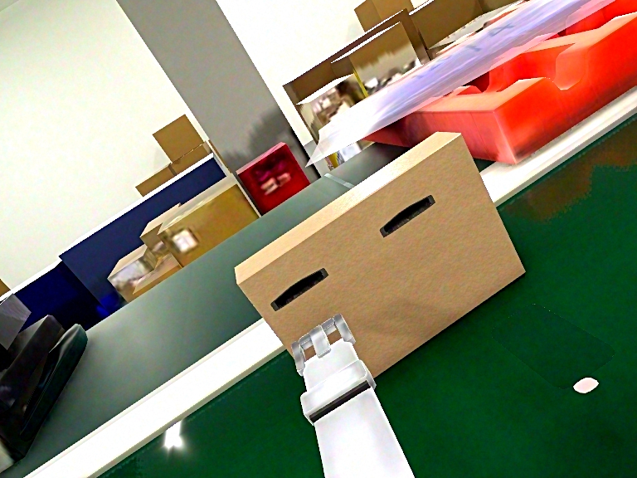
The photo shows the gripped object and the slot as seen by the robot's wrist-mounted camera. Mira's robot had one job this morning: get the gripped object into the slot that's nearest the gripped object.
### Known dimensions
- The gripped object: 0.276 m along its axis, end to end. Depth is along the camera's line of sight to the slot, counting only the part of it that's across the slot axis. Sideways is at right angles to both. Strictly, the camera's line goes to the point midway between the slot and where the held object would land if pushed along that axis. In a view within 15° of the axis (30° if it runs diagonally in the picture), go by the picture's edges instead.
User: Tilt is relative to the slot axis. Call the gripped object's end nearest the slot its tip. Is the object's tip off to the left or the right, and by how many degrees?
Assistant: The right, 5.5°

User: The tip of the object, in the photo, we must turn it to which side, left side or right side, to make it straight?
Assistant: left

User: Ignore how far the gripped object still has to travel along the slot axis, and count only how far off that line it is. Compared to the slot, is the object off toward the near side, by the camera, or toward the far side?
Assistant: Toward the far side, 5 mm.

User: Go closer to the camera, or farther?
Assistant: Closer.
